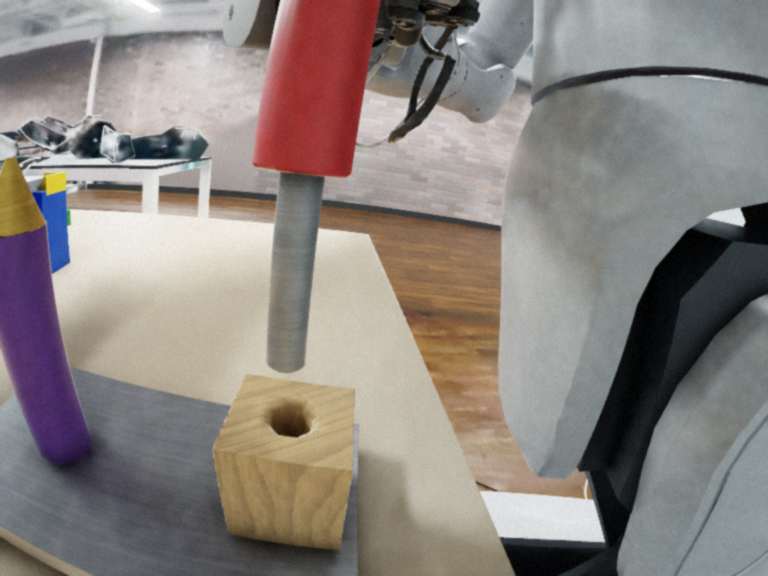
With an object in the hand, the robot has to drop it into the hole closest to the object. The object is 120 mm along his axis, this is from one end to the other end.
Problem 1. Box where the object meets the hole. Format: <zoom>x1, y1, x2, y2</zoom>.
<zoom>130, 210, 420, 500</zoom>
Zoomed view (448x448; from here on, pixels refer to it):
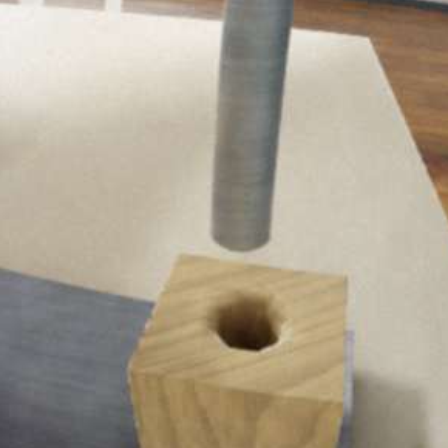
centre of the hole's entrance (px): (249, 319)
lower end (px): (240, 238)
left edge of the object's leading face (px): (210, 235)
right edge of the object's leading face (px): (270, 240)
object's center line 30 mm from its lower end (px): (257, 23)
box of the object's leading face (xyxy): [210, 223, 270, 254]
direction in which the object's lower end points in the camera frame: [-0.15, 0.94, 0.29]
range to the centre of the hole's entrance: 9.3 cm
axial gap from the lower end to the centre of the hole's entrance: 14.9 mm
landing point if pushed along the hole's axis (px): (237, 318)
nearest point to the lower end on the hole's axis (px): (252, 238)
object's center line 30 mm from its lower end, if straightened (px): (255, 25)

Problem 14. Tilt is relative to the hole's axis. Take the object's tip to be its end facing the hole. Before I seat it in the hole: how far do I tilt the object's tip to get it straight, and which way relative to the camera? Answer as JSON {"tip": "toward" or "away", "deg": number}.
{"tip": "away", "deg": 3}

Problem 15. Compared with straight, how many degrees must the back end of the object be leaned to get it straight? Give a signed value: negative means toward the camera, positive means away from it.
-3°

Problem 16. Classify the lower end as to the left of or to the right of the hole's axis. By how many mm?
left, 1.8 mm
